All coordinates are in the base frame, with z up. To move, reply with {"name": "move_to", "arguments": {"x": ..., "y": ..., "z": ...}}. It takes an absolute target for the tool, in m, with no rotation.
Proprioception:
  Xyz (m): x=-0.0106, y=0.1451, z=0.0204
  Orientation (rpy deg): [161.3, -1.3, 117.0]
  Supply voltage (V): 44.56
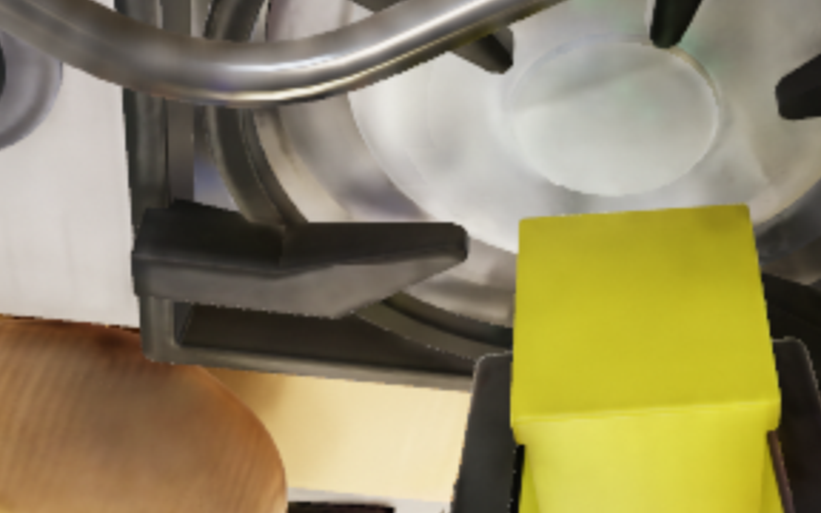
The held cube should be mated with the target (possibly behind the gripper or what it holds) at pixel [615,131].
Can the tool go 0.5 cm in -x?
{"name": "move_to", "arguments": {"x": -0.0156, "y": 0.1451, "z": 0.0204}}
